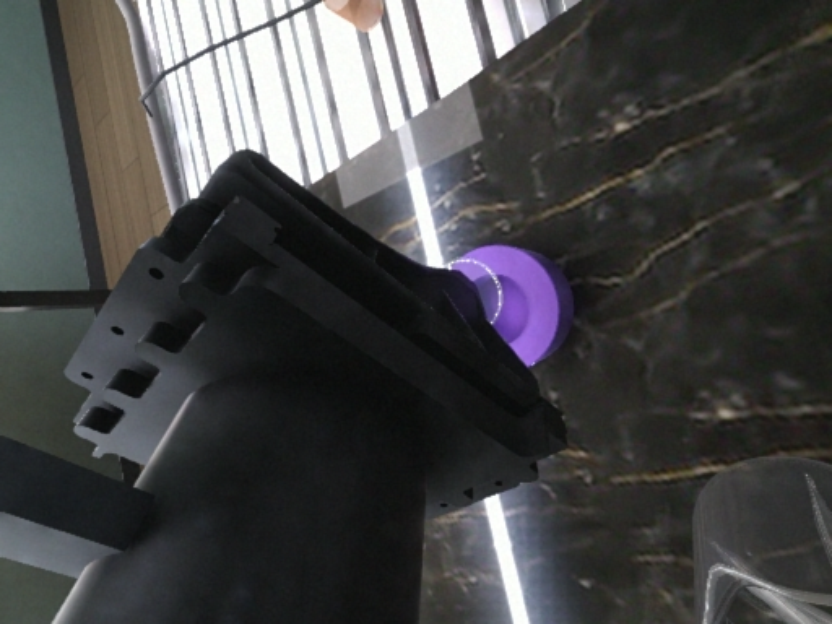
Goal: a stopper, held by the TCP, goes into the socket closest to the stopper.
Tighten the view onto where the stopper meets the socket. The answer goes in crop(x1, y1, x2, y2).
crop(400, 200, 590, 390)
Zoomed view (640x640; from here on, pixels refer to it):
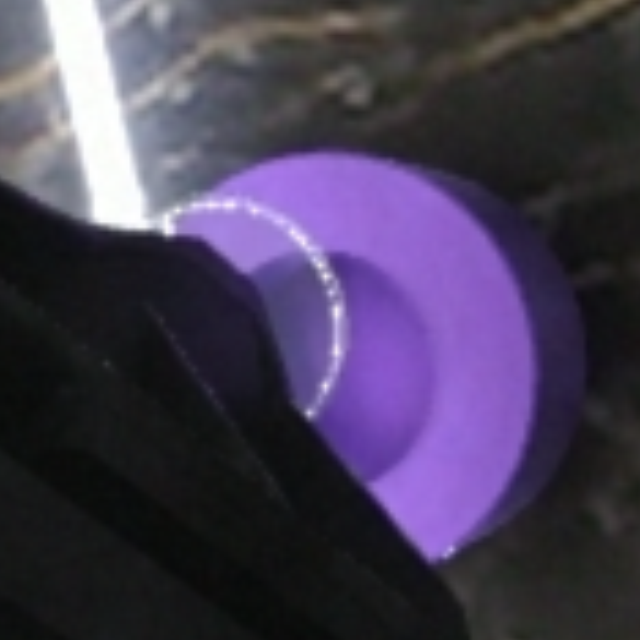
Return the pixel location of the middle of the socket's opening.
(314, 372)
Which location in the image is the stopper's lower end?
(223, 325)
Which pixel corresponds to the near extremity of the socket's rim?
(435, 360)
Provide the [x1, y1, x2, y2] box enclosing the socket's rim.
[204, 249, 434, 493]
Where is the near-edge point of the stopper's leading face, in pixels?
(350, 309)
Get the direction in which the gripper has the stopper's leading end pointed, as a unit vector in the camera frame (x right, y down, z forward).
[0.51, -0.19, 0.84]
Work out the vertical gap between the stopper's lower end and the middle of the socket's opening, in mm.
26.1 mm
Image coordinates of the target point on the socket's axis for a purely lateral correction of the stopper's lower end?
(244, 382)
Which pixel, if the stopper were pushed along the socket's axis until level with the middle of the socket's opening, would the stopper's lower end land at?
(295, 320)
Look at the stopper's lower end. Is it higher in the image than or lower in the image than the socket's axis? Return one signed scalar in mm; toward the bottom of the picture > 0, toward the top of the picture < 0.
-8.4
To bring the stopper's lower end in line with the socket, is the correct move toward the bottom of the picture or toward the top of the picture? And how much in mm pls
Down, 8.4 mm
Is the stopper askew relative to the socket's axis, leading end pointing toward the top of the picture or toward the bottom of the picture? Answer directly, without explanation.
Up
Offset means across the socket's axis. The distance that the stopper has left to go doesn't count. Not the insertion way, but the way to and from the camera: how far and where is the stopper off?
2.2 mm too far from the camera
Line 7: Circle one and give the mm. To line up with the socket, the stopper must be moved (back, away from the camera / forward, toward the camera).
Forward, toward the camera, 2.2 mm
